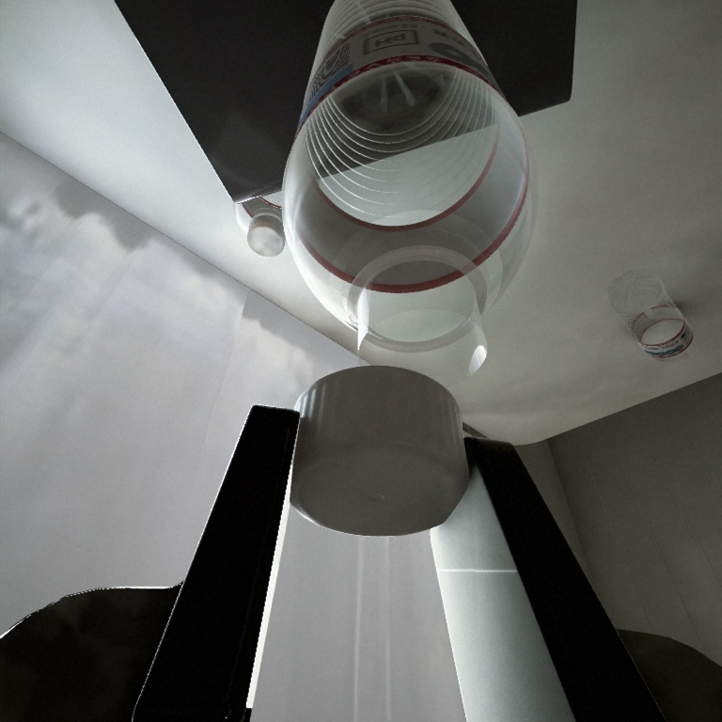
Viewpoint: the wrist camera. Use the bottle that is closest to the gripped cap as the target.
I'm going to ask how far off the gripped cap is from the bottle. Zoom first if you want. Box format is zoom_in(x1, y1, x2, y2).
zoom_in(210, 170, 600, 560)
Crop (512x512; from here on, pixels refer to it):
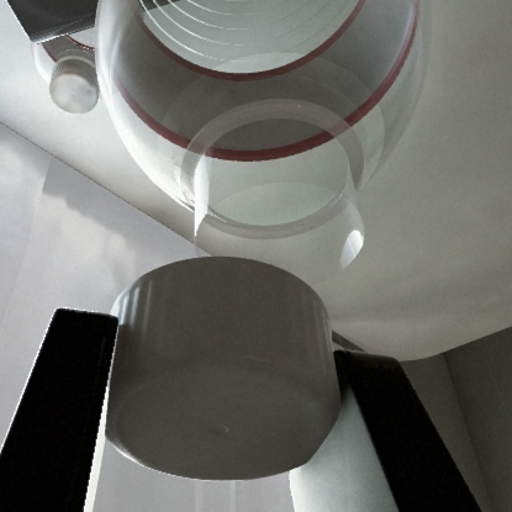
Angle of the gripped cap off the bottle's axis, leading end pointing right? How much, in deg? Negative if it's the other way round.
0
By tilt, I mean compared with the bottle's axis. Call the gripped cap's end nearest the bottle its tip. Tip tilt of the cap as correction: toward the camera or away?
As correction, the tip should be tilted 7° toward the camera.
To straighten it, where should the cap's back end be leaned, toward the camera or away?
It should be leaned away from the camera.
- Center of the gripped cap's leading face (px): (218, 335)
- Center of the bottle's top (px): (271, 182)
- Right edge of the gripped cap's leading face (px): (330, 330)
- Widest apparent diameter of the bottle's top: 187 px
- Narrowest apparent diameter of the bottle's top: 136 px
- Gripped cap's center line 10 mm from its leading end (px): (218, 406)
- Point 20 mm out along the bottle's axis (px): (283, 284)
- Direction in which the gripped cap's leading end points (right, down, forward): [0.03, -0.68, 0.73]
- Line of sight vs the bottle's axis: 43 degrees
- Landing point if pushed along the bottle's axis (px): (215, 185)
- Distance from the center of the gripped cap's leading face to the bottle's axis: 8.7 mm
